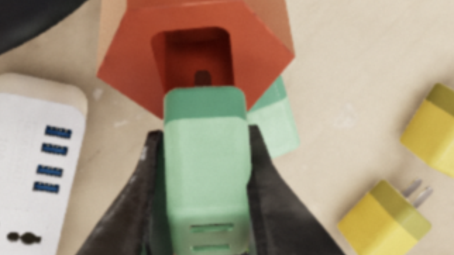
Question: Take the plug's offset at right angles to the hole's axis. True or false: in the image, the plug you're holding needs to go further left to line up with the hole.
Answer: True

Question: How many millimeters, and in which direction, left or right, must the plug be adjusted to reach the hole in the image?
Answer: 2.2 mm, left

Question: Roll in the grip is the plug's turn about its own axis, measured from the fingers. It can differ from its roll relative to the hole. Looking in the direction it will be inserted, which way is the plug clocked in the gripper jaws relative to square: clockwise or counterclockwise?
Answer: Clockwise

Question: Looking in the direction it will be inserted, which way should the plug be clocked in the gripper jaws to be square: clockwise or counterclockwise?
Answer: Counterclockwise

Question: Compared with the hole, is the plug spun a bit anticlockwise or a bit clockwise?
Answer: clockwise

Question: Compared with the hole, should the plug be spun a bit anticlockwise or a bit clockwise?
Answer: anticlockwise

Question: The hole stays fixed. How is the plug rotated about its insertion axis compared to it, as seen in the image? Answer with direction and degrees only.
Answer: clockwise 6 degrees

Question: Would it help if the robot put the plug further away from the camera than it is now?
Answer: No

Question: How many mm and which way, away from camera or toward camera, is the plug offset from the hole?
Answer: 3.4 mm away from the camera.
